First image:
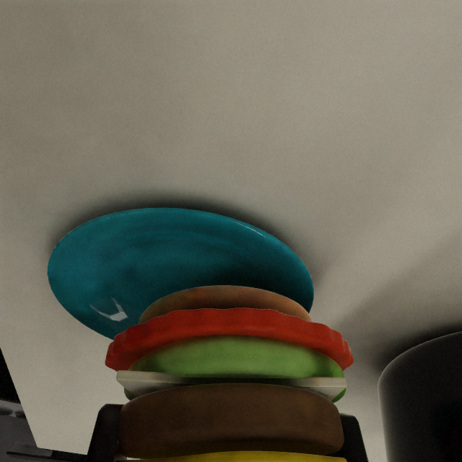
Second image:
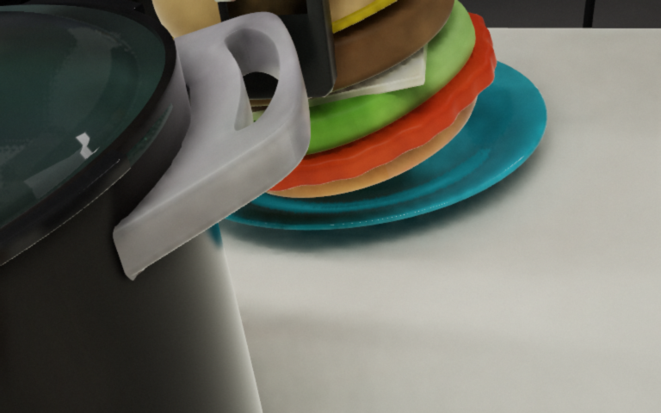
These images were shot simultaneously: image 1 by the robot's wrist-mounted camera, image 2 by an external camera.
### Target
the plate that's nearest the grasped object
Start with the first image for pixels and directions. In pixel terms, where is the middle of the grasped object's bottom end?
(225, 320)
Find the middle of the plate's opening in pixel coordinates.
(185, 301)
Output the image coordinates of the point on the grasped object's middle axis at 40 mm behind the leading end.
(225, 452)
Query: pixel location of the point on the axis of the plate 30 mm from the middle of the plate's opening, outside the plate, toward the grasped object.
(170, 381)
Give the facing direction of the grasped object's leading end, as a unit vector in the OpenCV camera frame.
[-0.01, -0.80, 0.59]
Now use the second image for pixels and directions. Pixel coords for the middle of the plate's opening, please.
(357, 130)
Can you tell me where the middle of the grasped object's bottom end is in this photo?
(356, 130)
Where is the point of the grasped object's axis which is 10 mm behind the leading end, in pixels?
(344, 96)
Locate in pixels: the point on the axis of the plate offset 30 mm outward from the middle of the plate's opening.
(337, 24)
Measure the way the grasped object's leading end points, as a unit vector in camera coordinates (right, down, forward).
[0.30, 0.80, 0.53]
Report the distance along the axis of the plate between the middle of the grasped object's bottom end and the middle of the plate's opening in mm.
8.0 mm
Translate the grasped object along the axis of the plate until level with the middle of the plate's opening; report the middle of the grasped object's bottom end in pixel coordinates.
(361, 158)
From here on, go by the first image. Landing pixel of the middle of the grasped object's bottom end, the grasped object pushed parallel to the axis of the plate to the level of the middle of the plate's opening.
(227, 301)
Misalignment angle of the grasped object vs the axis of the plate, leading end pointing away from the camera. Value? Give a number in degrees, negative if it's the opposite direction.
-6
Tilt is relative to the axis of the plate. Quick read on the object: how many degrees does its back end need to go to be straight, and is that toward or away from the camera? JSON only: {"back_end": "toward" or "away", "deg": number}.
{"back_end": "toward", "deg": 6}
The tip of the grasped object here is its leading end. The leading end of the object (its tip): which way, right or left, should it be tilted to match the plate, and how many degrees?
Right, 5°
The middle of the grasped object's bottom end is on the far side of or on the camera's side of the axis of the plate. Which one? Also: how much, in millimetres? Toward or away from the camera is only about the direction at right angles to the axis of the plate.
camera's side, 4.3 mm
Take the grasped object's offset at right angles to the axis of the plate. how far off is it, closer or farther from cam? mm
closer, 4.3 mm
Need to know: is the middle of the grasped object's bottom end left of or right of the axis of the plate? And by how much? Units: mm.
right, 15.8 mm
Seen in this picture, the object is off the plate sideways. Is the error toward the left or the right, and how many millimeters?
Toward the right, 15.8 mm
